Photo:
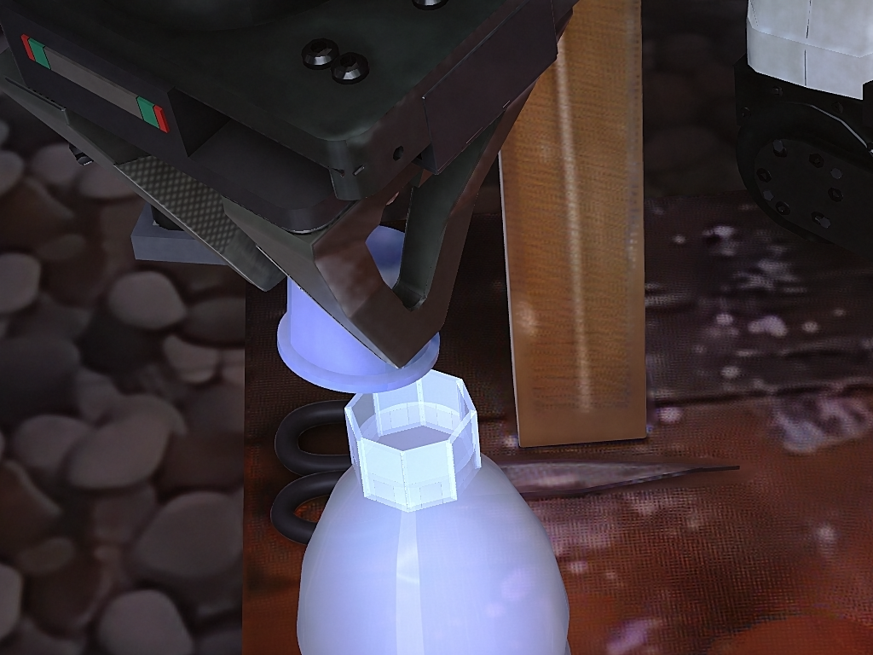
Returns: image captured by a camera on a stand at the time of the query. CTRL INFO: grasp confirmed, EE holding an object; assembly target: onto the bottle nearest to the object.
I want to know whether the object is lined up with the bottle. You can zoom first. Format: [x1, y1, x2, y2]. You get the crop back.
[180, 170, 520, 510]
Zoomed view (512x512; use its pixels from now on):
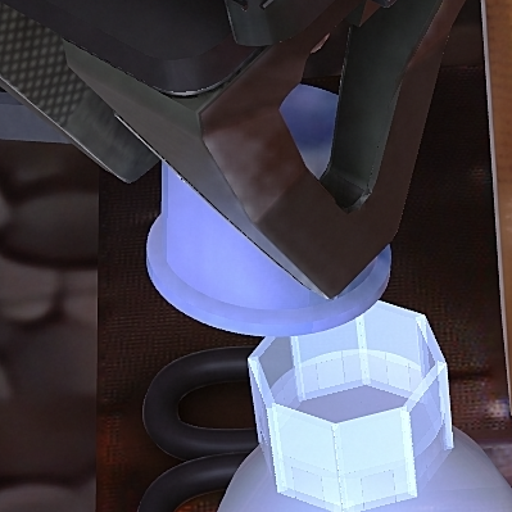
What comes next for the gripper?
Swing the object's top 8.7° left and 3.9° toward the camera, pivoting on its lower end. Move the object 9.0 mm right and 3.2 mm toward the camera. Then guide it straight on.
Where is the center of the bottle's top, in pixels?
(346, 361)
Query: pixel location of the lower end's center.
(268, 261)
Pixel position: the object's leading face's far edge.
(259, 191)
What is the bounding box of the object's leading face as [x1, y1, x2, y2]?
[147, 191, 390, 336]
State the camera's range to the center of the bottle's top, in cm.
44.5 cm
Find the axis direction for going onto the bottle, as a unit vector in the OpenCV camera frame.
[0.07, 0.76, 0.65]
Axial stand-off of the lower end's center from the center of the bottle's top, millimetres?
16.9 mm
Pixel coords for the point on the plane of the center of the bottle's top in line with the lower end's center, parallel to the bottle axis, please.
(280, 353)
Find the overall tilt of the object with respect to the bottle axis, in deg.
9.6
